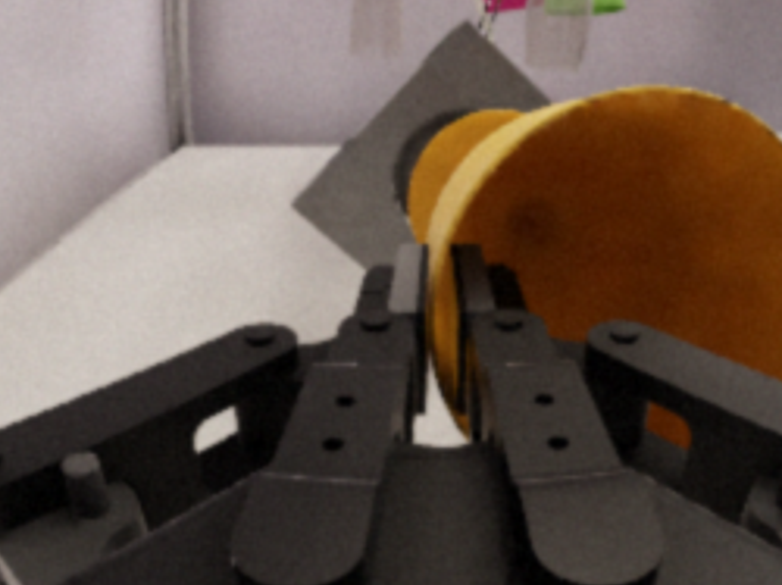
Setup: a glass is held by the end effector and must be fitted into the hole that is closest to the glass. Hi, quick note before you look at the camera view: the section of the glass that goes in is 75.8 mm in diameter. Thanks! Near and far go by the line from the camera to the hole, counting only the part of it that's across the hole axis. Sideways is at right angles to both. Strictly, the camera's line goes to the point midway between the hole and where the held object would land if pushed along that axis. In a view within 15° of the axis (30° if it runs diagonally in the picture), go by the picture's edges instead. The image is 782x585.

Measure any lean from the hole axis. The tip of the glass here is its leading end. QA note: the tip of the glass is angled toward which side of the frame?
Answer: Left
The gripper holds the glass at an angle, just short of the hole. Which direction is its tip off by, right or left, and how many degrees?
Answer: Left, 5 degrees
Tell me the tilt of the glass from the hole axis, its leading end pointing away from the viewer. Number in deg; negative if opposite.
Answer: +9
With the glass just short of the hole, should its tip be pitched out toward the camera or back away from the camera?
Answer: Out toward the camera
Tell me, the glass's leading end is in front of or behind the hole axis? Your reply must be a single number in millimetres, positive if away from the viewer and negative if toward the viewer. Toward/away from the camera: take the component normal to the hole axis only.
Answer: -10.9
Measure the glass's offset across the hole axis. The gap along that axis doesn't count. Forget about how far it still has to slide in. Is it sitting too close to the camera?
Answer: Yes
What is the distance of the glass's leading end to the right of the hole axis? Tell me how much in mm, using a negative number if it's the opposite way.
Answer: +10.6
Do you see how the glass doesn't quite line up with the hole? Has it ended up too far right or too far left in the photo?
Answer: It's ended up too far right.
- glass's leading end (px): [498, 200]
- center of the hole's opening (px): [464, 180]
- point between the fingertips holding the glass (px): [440, 296]
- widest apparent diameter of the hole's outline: 143 px
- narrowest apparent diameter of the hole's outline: 135 px
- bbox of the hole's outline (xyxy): [392, 110, 534, 247]
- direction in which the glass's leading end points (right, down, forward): [-0.05, -0.01, 1.00]
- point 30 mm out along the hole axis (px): [471, 197]
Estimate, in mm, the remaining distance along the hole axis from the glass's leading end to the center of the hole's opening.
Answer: Can't tell exactly from this far: probably 47 to 86 mm. A closer look would help.
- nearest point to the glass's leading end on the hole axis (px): [485, 233]
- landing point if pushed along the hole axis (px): [474, 154]
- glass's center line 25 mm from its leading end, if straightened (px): [509, 220]
